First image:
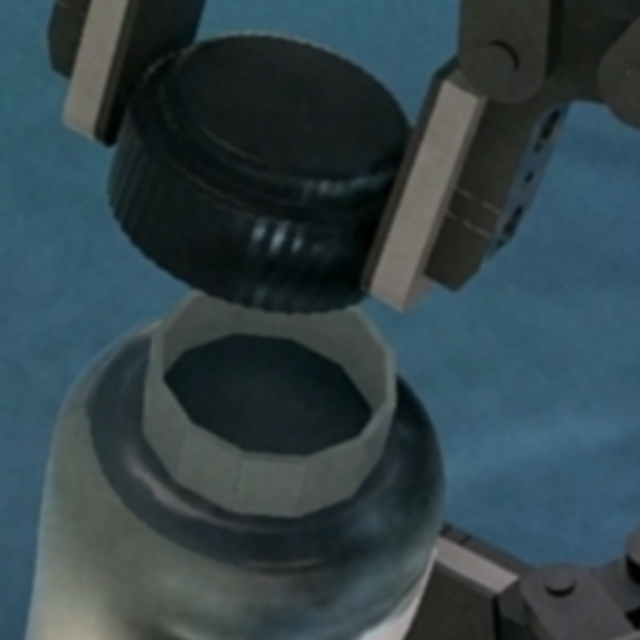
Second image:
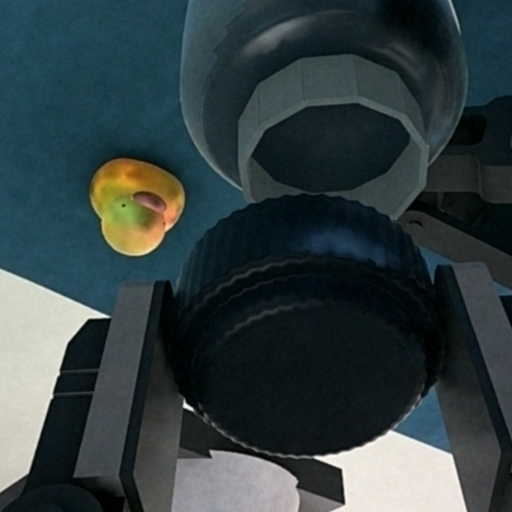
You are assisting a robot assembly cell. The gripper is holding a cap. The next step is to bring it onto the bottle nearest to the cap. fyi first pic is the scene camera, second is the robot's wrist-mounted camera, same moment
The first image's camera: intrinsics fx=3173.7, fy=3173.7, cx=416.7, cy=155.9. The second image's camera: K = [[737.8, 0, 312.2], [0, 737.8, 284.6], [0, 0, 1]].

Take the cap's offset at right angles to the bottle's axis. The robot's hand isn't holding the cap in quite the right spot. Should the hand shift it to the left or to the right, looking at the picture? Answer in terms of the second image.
It should shift it to the right.

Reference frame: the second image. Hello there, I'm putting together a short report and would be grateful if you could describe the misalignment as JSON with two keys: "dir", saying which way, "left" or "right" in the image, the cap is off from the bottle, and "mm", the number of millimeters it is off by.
{"dir": "left", "mm": 7.1}

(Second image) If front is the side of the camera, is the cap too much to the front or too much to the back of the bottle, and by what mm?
Too much to the back, 1.3 mm.

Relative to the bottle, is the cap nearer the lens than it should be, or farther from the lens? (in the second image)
Farther

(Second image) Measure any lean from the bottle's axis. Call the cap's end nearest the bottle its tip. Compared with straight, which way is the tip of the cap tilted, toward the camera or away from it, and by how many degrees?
Away from the camera, 12°
